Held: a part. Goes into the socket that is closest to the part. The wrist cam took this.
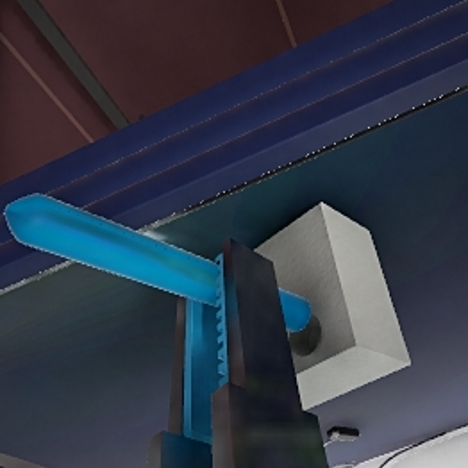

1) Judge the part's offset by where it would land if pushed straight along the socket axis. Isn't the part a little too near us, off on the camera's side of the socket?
No

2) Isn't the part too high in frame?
Yes

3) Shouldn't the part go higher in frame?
No
